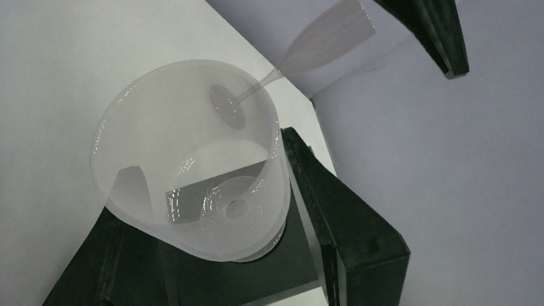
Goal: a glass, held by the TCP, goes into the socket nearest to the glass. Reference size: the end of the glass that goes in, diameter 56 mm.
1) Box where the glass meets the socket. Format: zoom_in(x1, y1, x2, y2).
zoom_in(100, 26, 380, 306)
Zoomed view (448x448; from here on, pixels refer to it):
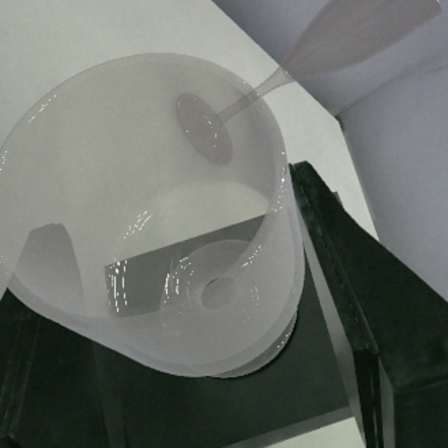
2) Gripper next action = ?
Tilt the glass's tail end 3° up in the image, pivoting on its leading end. Move the glass 0.0020 m left and 0.0030 m up in the image. Then guide it straight in.
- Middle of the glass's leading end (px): (229, 306)
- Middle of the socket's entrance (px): (233, 312)
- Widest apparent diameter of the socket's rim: 134 px
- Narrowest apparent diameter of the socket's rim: 123 px
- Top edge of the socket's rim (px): (235, 251)
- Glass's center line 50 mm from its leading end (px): (199, 267)
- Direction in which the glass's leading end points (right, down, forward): [0.11, 0.43, 0.90]
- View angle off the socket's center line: 21°
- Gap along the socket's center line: 0.0167 m
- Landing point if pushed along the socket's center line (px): (237, 318)
